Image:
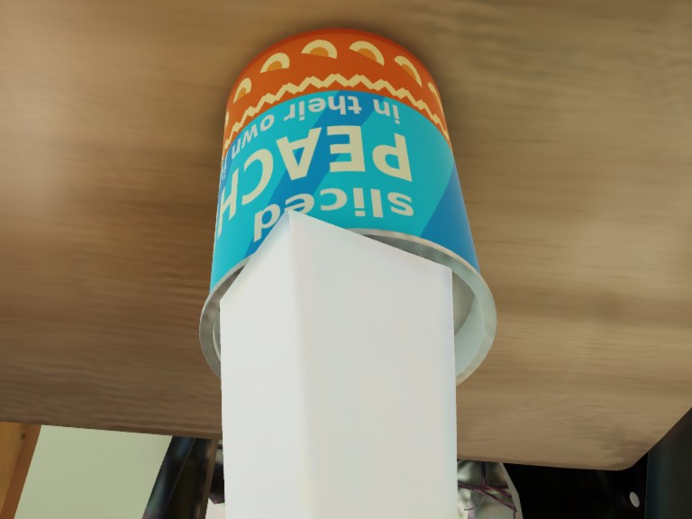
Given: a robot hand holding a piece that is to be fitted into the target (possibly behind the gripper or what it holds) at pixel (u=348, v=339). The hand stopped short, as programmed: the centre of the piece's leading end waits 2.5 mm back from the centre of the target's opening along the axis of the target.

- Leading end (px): [331, 283]
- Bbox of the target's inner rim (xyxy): [212, 245, 484, 412]
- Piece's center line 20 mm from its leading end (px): [334, 368]
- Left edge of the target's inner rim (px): [213, 346]
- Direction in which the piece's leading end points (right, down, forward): [-0.04, -0.78, 0.62]
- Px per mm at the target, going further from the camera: 2.7
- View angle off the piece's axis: 53°
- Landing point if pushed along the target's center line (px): [330, 273]

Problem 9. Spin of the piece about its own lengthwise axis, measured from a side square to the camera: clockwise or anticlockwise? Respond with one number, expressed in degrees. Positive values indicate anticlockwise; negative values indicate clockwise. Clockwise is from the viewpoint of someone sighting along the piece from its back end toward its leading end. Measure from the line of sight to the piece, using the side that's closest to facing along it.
-32

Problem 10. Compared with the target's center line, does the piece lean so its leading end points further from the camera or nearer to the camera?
Nearer

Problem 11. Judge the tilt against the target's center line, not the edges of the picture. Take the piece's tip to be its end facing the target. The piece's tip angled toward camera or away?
toward

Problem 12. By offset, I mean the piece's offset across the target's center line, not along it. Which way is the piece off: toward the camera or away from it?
Toward the camera, 22 mm.
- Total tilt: 5°
